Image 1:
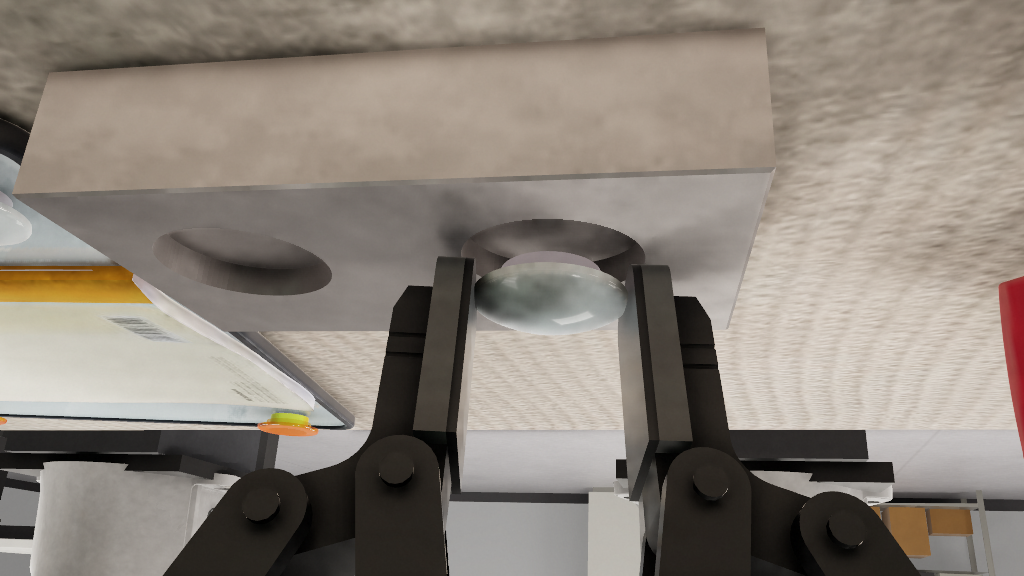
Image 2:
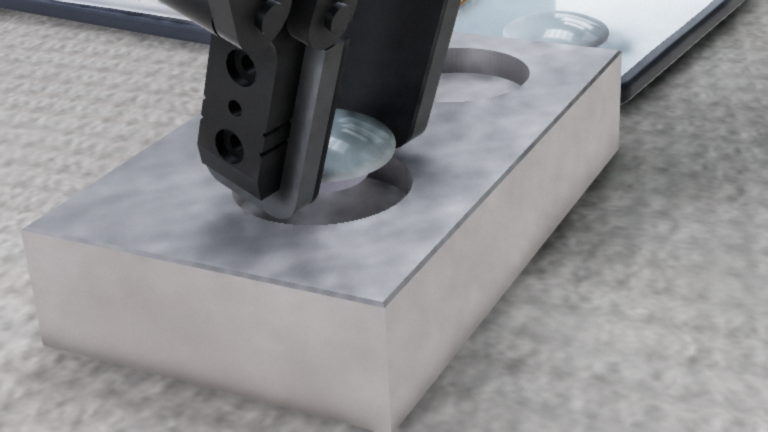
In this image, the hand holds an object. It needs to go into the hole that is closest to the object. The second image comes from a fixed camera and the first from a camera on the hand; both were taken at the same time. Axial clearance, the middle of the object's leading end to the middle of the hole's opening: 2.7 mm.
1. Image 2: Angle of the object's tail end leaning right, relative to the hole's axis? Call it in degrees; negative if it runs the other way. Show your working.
Leading end at (319, 169)
10 mm back along its center line: (317, 122)
If it were straight, that would be at (315, 122)
The difference has a component of 2.3 px right
At about 5.28 px/mm, that's 2.3 / 5.28 = 0.4 mm
Its tail end leans asin(0.4 / 10) = 2° that way, so its leading end points left
=> +2
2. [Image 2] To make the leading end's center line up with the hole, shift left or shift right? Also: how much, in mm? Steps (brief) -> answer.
Leading end at (319, 169), hole at (322, 183)
Gap along the axis ≈ 2.7 mm
Pushed straight in, it lands at (320, 182)
Its miss has a component of 2.3 px left
Scale that way ≈ 5.16 px/mm
Offset = 2.3 / 5.16 = 0.4 mm
=> 0.4 mm right
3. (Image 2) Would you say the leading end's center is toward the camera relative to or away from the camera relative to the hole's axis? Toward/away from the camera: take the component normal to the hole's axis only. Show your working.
Image 2: leading end at (319, 169), hole at (322, 183)
Image 1: leading end at (550, 273), hole at (552, 259)
Let g be the gap along the axis, d the offset away from image 2's camera, and s the offset to the right in image 2
s ≈ -0.4 mm
In image 2 it looks 2.7 mm out along the axis: 0.9 g + 0.43 d = 2.7
In image 1 it looks -0.3 mm across the axis (right is positive): -0.79 d - 0.61 s = -0.3
Solving: g = 2.7 mm, d = 0.7 mm
=> Away
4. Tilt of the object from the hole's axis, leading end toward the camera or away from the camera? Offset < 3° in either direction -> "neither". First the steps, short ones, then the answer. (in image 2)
If it were straight, the object would be seen about 65° from end-on
It's seen about 63° from end-on
Its tail end leans 65 - 63 = 2° toward the camera, so its leading end points away from the camera
=> neither
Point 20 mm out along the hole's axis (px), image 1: (549, 360)
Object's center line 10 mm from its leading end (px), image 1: (549, 322)
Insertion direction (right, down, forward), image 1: [0.05, -0.93, 0.36]
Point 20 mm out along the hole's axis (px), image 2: (315, 87)
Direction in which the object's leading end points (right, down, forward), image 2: [0.00, 0.88, 0.48]
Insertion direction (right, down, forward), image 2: [0.05, 0.89, 0.45]
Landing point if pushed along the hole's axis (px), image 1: (551, 261)
